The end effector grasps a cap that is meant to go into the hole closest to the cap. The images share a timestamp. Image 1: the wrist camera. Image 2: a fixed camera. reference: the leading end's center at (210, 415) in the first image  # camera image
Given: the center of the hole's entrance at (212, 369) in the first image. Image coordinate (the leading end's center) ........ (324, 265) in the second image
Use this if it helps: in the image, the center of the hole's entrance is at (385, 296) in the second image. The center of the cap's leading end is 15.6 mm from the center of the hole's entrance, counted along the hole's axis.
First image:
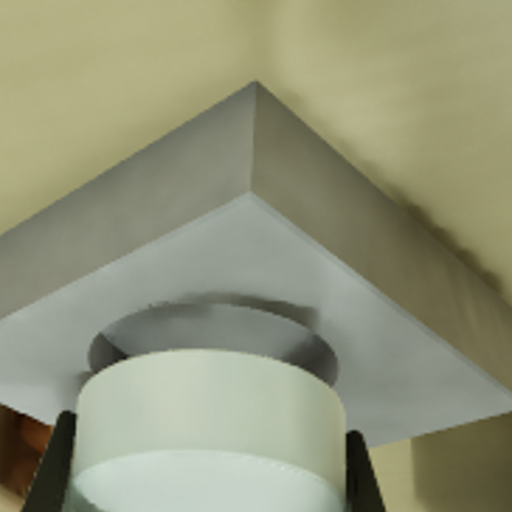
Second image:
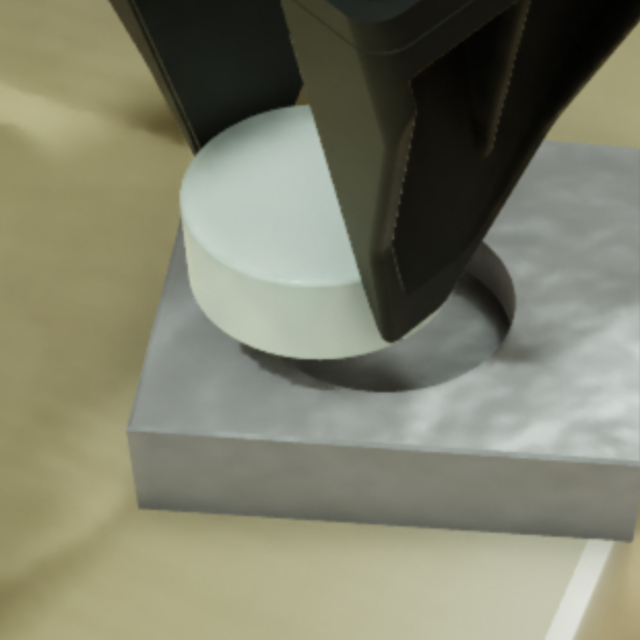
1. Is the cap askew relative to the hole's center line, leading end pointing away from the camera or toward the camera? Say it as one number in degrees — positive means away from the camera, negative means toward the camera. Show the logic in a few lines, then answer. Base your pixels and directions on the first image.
If it were straight, the cap would be seen about 65° from end-on
It's seen about 64° from end-on
Its back end leans 65 - 64 = 1° toward the camera, so its leading end points away from the camera
So: 1
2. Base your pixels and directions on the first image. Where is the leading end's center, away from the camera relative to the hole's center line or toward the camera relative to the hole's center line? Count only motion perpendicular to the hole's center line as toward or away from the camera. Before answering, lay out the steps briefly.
The first image: leading end at (210, 415), hole at (212, 369)
The second image: leading end at (324, 265), hole at (385, 296)
Let g be the gap along the axis, d the offset away from the first image's camera, and s the offset to the right in the first image
s ≈ 0.1 mm
In the first image it looks 7.6 mm out along the axis: 0.89 g + 0.47 d = 7.6
In the second image it looks -10.1 mm across the axis (right is positive): 0.76 d - 0.65 s = -10.1
Solving: g = 15.5 mm, d = -13.2 mm
So: Toward
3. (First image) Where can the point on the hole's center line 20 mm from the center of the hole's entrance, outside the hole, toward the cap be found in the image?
(206, 469)
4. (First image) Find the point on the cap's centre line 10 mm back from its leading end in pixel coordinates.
(207, 470)
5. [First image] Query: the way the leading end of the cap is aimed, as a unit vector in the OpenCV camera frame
[0.06, -0.89, 0.45]
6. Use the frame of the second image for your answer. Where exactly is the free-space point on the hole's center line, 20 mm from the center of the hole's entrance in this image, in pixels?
(385, 212)
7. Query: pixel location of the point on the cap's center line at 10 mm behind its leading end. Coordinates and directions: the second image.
(321, 220)
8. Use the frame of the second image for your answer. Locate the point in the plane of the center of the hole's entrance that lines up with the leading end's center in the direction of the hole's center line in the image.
(326, 330)
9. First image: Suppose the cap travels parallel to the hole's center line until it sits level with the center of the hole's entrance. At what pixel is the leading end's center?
(215, 334)
